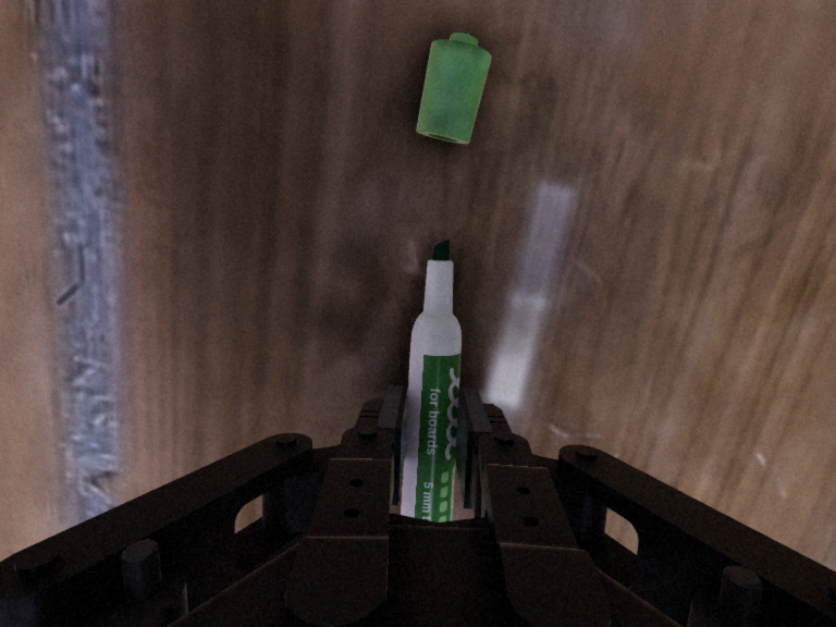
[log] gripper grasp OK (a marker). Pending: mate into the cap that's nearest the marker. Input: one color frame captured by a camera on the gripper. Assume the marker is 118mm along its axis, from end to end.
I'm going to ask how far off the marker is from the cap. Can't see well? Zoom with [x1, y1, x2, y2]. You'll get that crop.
[340, 70, 600, 330]
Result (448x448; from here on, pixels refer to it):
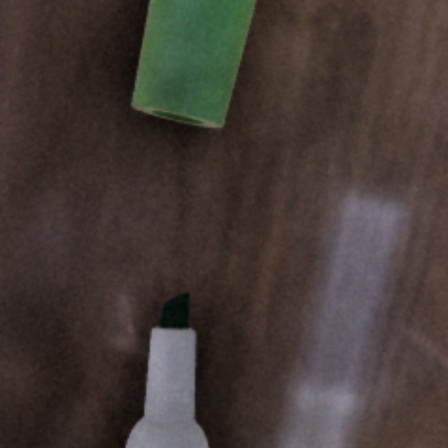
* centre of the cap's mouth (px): [177, 117]
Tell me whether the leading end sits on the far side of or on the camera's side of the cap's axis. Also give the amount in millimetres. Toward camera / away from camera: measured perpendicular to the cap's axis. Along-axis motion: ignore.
Can't tell exactly from this view: probably between 6 mm to the camera's side and 9 mm to the far side. A closer look or another angle would help.
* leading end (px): [180, 292]
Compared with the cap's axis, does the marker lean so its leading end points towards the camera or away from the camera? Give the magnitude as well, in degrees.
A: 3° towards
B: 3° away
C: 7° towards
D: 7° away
D
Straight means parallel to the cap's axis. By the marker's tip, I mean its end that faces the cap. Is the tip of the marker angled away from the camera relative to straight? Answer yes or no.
yes
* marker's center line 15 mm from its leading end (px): [175, 375]
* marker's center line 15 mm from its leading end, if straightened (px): [161, 371]
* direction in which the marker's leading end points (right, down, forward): [0.05, -0.99, -0.15]
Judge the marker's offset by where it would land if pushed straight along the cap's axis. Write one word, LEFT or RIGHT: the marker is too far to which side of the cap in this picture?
RIGHT
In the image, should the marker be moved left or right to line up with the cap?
Left
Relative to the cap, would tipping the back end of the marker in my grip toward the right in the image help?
No
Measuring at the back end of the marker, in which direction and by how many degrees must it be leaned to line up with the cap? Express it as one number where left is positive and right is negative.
+10°
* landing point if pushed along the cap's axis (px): [218, 127]
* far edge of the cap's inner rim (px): [177, 119]
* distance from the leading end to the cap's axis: 7 mm
